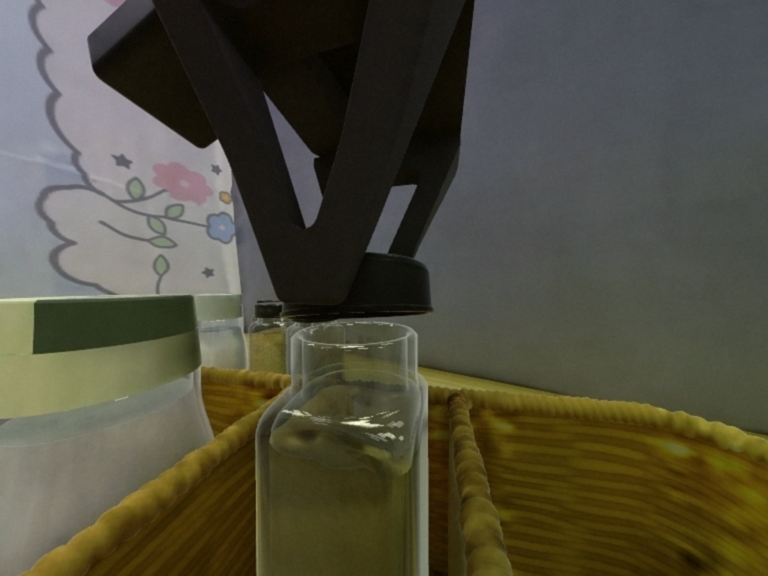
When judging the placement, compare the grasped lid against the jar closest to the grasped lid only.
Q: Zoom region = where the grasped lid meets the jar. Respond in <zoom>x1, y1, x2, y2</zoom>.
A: <zoom>230, 190, 530, 490</zoom>
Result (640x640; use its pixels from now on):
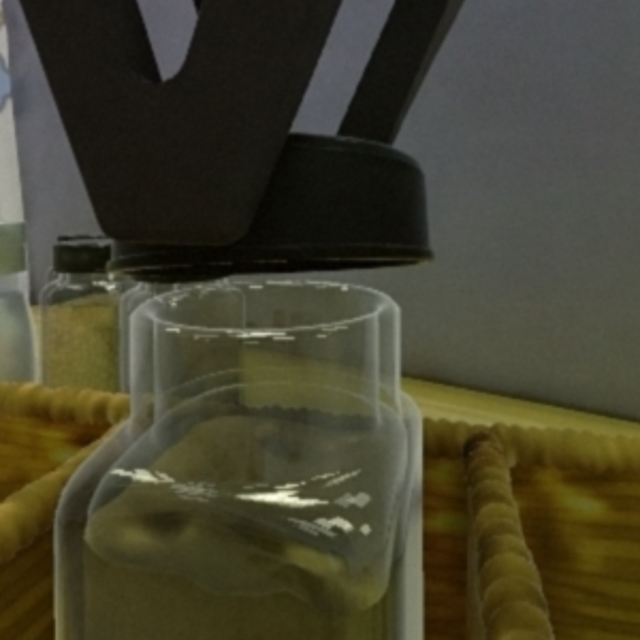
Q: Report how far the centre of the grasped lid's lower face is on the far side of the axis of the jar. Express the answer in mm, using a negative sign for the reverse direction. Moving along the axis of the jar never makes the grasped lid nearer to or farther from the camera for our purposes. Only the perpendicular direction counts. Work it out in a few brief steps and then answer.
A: Bottom at (276, 269), jar at (269, 299)
Gap along the axis ≈ 4.8 mm
Pushed straight on, it lands at (277, 303)
Its miss has a component of 3.5 px toward the camera
Scale that way ≈ 1.39 px/mm
Offset = 3.5 / 1.39 = 2.5 mm
Answer: -2.5
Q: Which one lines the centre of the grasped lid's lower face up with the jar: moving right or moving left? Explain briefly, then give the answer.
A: Bottom at (276, 269), jar at (269, 299)
Gap along the axis ≈ 4.8 mm
Pushed straight on, it lands at (277, 303)
Its miss has a component of 7.6 px right
Scale that way ≈ 7.04 px/mm
Offset = 7.6 / 7.04 = 1.1 mm
Answer: Left
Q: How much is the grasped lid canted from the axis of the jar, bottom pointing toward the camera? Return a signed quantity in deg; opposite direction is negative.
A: 10
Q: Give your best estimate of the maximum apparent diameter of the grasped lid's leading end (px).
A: 329 px
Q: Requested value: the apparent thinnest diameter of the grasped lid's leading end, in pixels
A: 14 px
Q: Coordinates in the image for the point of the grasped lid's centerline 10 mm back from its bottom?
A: (275, 199)
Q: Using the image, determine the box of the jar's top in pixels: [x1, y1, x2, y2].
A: [129, 279, 401, 334]
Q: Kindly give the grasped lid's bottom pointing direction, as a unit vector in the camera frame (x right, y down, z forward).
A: [0.04, 0.99, -0.16]
